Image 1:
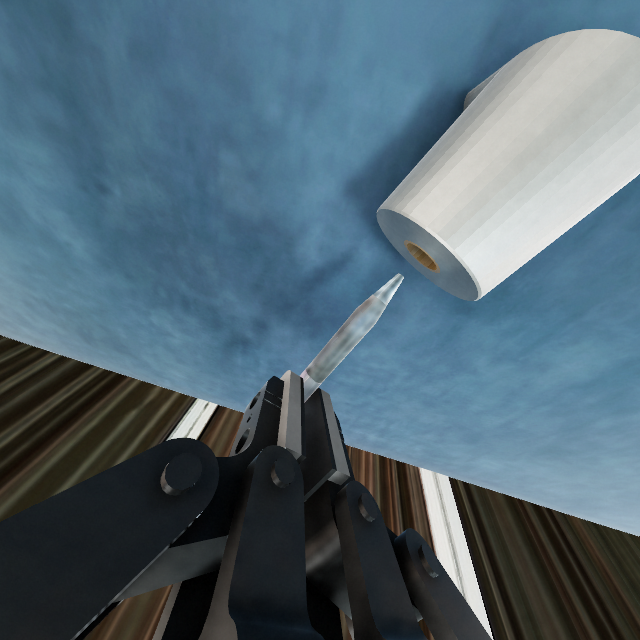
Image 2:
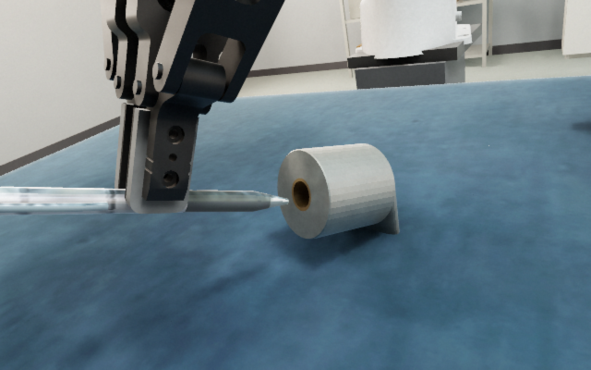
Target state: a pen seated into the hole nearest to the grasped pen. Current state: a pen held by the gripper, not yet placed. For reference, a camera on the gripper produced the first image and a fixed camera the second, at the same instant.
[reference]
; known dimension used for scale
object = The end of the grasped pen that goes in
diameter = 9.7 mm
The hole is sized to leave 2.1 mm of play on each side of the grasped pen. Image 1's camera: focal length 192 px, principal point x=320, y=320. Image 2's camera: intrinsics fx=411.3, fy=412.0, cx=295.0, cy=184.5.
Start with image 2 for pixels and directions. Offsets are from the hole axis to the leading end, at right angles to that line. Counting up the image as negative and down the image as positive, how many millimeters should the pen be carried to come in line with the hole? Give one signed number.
-2.1 mm
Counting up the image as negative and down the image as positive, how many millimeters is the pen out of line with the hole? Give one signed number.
+2.1 mm
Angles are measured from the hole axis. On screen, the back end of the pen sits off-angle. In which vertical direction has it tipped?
Up
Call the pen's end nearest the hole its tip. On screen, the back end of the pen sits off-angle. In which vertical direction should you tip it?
Down
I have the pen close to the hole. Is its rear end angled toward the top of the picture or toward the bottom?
Top
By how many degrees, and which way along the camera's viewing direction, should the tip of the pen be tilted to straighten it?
5° toward the camera
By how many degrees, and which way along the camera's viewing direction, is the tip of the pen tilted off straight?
5° away from the camera
